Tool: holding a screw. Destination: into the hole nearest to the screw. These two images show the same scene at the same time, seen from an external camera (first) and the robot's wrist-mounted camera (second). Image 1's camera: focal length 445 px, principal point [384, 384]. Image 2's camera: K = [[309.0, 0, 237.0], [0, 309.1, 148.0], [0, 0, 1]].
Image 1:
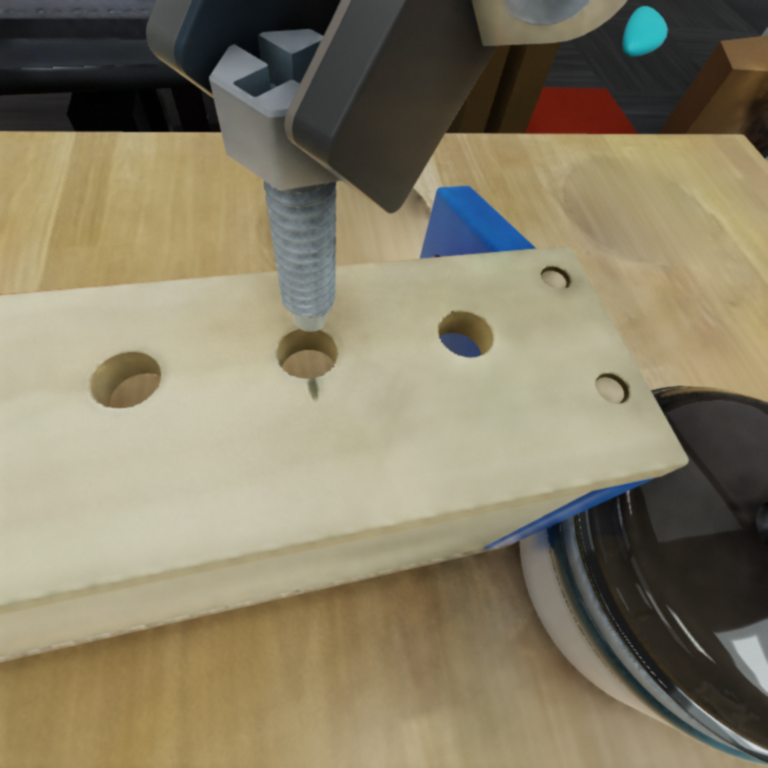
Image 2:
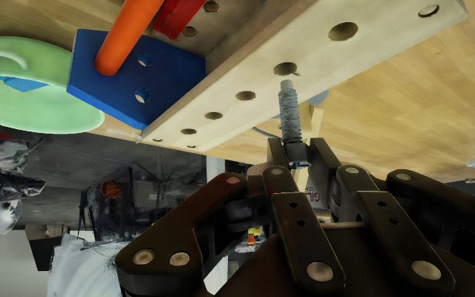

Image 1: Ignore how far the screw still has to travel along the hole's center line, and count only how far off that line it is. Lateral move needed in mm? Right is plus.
-1.1 mm
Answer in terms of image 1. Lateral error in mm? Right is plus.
1.1 mm
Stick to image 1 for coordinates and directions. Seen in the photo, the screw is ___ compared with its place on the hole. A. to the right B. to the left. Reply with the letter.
A
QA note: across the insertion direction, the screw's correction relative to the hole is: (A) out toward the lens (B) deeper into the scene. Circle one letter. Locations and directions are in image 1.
A
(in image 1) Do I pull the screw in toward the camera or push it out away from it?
Pull it in toward the camera, 1.9 mm.
